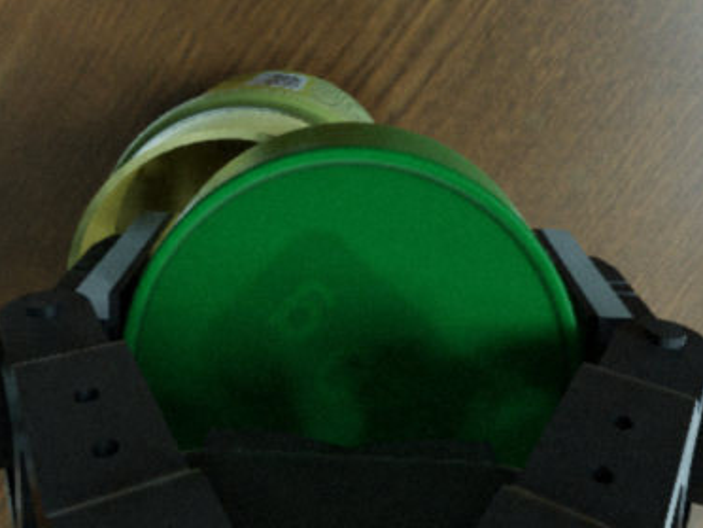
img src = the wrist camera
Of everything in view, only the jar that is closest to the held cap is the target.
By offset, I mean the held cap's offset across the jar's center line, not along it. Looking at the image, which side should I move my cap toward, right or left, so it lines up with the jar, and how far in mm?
Left, 21.6 mm
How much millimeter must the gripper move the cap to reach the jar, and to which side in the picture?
21.6 mm to the left
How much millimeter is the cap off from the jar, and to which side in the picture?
21.6 mm to the right
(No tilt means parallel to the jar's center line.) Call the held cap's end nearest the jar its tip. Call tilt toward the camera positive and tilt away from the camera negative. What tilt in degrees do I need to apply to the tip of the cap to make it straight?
+4°
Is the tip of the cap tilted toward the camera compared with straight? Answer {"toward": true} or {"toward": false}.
{"toward": false}
